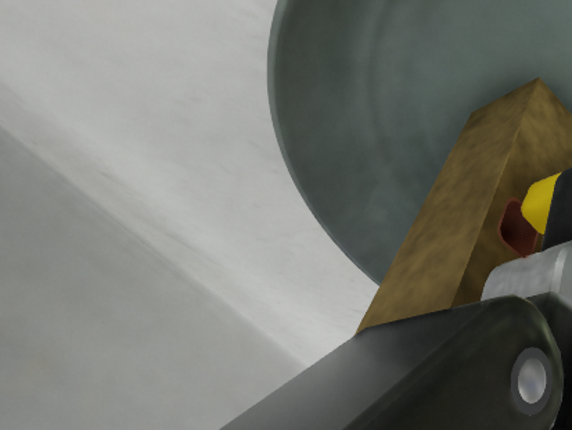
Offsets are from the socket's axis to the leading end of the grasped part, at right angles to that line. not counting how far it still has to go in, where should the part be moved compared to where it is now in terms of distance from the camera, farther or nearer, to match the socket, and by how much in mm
nearer, 4 mm
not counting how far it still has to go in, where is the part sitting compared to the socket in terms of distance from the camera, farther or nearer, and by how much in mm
farther, 4 mm
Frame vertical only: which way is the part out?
Toward the top
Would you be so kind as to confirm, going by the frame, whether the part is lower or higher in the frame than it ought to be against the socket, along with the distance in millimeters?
Higher, 3 mm
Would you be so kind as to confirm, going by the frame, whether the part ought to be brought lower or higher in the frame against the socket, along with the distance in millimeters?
Lower, 3 mm
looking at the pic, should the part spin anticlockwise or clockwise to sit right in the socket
anticlockwise
